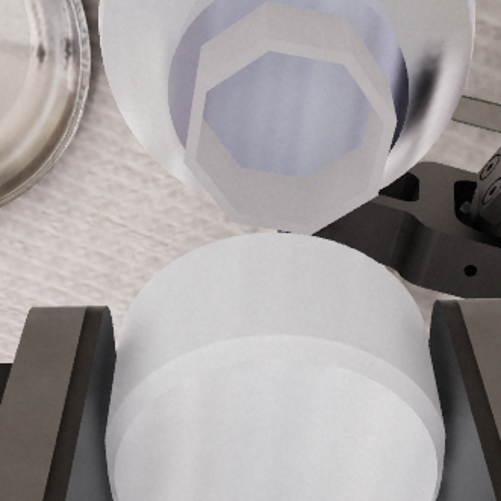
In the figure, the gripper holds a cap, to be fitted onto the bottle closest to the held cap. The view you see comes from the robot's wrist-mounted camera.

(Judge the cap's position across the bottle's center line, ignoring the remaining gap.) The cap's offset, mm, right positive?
-2 mm
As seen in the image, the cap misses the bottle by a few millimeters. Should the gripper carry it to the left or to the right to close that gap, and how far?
To the right, 2 mm
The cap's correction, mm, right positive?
2 mm
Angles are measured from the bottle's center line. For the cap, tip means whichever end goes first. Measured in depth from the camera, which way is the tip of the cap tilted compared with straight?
Toward the camera
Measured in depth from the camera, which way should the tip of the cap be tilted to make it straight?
Away from the camera
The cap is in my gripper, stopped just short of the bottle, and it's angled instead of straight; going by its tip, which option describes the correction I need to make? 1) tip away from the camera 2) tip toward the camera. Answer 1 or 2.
1
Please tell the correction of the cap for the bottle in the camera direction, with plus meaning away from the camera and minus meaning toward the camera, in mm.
-9 mm
